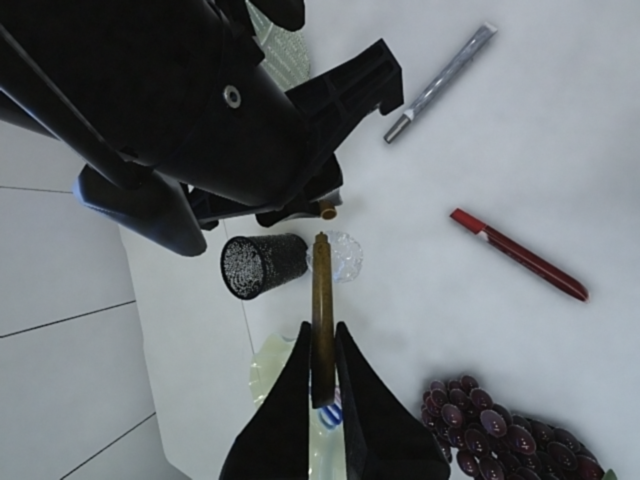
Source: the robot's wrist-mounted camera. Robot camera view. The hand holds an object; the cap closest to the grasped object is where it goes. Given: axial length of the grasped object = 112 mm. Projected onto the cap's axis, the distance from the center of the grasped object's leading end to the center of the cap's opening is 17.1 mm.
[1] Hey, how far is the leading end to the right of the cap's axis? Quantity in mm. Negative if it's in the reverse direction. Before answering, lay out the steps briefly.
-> Leading end at (321, 231), cap at (329, 214)
Gap along the axis ≈ 17.1 mm
Pushed straight in, it lands at (318, 216)
Its miss has a component of 10.2 px to the left
Scale that way ≈ 1.14 px/mm
Offset = 10.2 / 1.14 = 8.9 mm
Answer: -8.9
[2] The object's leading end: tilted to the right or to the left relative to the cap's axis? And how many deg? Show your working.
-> Leading end at (321, 231)
50 mm back along its center line: (322, 291)
If it were straight, that would be at (332, 289)
The difference has a component of 10.3 px to the left
At about 1.45 px/mm, that's 10.3 / 1.45 = 7.1 mm
Its back end leans asin(7.1 / 50) = 8° that way, so its leading end points to the right
Answer: Right, 8°
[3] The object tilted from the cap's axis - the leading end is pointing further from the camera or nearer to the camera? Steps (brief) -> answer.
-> If it were straight, the object would be seen about 53° from end-on
It's seen about 57° from end-on
Its back end leans 57 - 53 = 4° further from the camera, so its leading end points nearer to the camera
Answer: Nearer
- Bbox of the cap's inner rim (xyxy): [322, 210, 335, 219]
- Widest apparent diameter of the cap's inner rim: 13 px
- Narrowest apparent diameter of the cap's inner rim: 9 px
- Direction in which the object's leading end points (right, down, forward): [-0.01, -0.86, 0.51]
